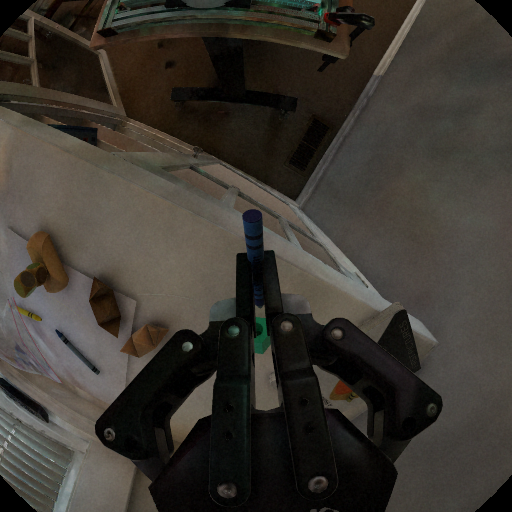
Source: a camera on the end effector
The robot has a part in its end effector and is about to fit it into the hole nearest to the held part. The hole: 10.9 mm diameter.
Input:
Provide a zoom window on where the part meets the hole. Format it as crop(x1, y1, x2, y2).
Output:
crop(200, 270, 300, 370)
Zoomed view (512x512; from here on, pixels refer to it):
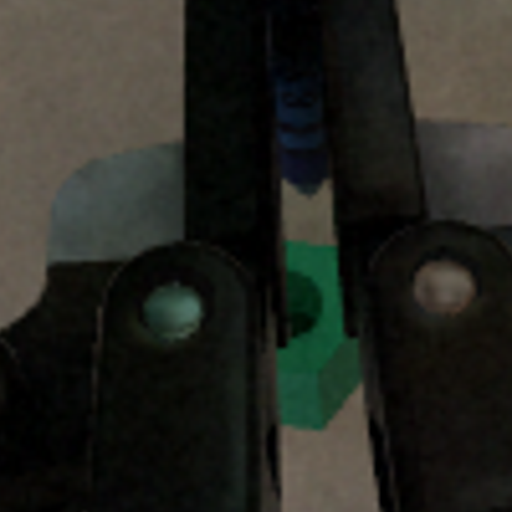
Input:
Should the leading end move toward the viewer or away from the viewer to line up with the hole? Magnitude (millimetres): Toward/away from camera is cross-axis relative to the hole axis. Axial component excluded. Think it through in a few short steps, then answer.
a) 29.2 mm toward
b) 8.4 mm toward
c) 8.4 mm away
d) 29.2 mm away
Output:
Leading end at x=308, y=189, hole at x=286, y=304
Gap along the axis ≈ 24.5 mm
Pushed straight in, it lands at x=312, y=250
Its miss has a component of 51.1 px away from the viewer
Scale that way ≈ 6.11 px/mm
Offset = 51.1 / 6.11 = 8.4 mm
Final answer: b
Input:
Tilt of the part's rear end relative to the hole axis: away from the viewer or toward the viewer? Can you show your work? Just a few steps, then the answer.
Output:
If it were straight, the part would be seen about 23° from end-on
It's seen about 24° from end-on
Its rear end leans 24 - 23 = 1° away from the viewer, so its leading end points toward the viewer
Final answer: away
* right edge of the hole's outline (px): x=322, y=300
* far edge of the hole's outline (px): x=283, y=270
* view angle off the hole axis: 17°
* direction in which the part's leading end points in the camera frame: [0.05, 0.60, 0.80]
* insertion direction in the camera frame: [0.04, 0.58, 0.82]
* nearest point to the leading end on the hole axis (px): x=279, y=250
